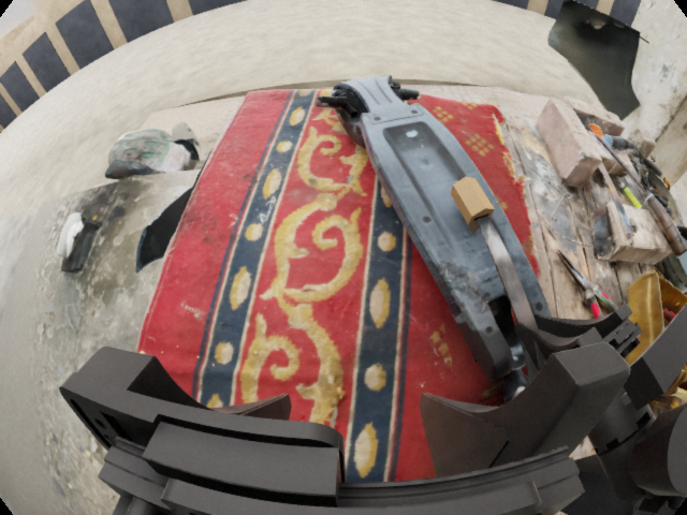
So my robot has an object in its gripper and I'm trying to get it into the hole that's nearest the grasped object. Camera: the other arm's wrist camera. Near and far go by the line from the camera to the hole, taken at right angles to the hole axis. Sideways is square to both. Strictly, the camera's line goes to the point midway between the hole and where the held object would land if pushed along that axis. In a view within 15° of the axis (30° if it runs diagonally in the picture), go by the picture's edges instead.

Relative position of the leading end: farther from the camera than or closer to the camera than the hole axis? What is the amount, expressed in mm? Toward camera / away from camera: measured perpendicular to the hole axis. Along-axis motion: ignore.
Hard to tell from this view: somewhere between 11 mm closer and 3 mm farther. I'd look again from closer, or from another side.
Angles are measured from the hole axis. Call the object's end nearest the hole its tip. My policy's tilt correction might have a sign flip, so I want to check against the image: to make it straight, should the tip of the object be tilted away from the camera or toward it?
The tip should be tilted away from the camera.
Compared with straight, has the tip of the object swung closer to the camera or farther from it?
closer
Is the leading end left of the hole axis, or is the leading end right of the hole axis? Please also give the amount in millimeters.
0 mm
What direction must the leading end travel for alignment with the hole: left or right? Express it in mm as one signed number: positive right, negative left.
0
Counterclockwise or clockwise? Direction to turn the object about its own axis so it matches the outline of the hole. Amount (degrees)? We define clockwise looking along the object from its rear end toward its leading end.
Can't tell exactly from this view: somewhere between 19° clockwise and 13° counterclockwise. I'd look again from closer, or from another side.
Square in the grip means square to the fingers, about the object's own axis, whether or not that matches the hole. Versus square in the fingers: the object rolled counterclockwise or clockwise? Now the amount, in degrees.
Hard to tell from this view: probably between 0° and 31° counterclockwise. A closer look or another angle would help.
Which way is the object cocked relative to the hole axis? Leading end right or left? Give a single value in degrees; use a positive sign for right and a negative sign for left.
+4
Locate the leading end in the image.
(482, 217)
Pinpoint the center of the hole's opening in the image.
(481, 217)
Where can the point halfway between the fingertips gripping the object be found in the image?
(524, 321)
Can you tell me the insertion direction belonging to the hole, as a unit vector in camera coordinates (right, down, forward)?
[-0.27, -0.85, 0.44]
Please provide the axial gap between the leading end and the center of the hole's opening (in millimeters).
1
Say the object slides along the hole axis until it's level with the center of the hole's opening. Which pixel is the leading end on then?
(481, 216)
